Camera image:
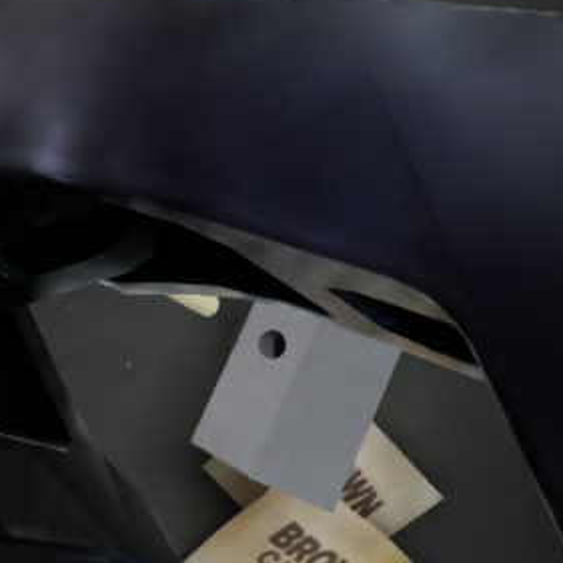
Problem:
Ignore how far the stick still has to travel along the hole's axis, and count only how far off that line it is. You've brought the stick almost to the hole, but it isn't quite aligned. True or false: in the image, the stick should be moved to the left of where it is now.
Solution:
False

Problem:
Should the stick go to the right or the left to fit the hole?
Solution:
It should go to the right.

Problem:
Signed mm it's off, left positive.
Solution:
4.0 mm

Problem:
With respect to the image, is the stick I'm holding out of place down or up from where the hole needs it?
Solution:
up
